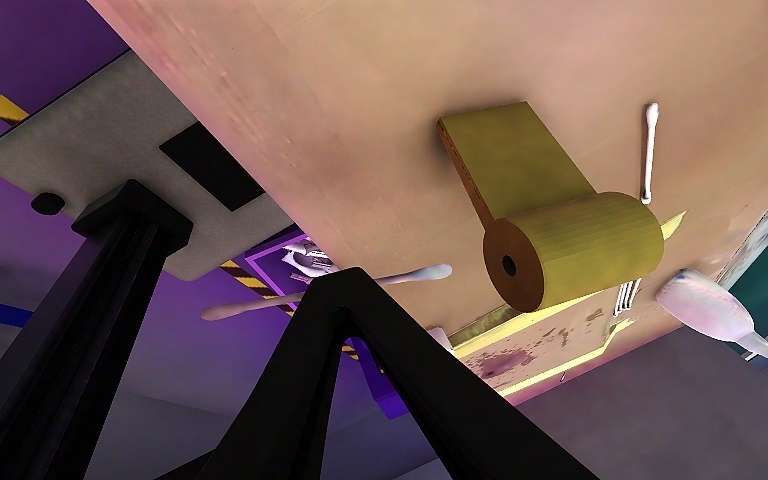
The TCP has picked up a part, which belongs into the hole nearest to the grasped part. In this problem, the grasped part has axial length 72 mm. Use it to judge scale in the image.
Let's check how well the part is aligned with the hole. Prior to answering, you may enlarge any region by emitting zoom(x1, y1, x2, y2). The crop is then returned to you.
zoom(370, 200, 580, 410)
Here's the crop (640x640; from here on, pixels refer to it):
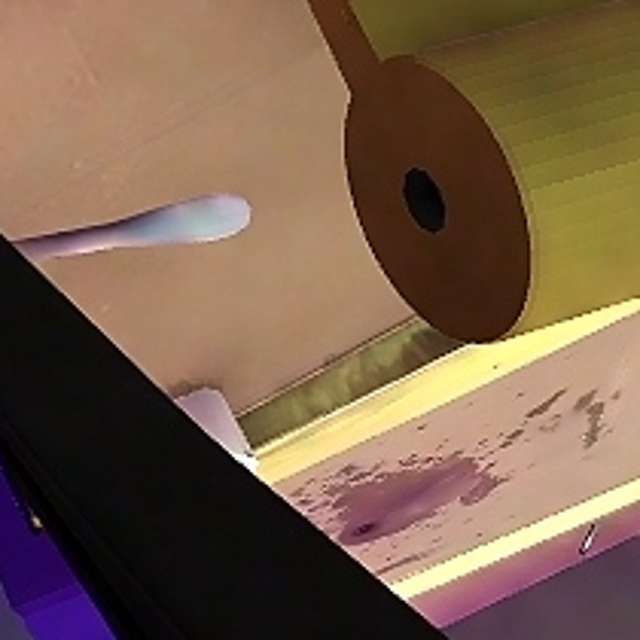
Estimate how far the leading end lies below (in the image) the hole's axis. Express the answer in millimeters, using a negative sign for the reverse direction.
-3
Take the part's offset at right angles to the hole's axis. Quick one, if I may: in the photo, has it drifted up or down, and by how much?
Up, 3 mm
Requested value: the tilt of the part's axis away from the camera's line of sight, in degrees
78°
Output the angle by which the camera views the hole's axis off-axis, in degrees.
59°
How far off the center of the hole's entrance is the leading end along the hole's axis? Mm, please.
15 mm
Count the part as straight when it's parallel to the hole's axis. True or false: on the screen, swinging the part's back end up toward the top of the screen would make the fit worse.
True
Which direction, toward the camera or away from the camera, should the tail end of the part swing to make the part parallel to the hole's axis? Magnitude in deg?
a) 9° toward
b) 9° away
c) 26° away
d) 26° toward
a
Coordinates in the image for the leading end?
(251, 209)
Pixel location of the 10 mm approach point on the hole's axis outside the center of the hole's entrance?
(325, 228)
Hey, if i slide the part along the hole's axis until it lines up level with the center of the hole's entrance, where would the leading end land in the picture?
(396, 169)
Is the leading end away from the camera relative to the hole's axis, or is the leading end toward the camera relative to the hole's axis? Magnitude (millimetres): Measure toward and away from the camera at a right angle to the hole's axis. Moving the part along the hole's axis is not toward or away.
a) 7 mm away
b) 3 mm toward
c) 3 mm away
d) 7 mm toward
c
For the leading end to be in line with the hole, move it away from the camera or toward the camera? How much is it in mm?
Toward, 3 mm
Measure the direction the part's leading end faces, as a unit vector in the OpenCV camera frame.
[0.98, -0.18, -0.01]
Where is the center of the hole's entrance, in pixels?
(423, 200)
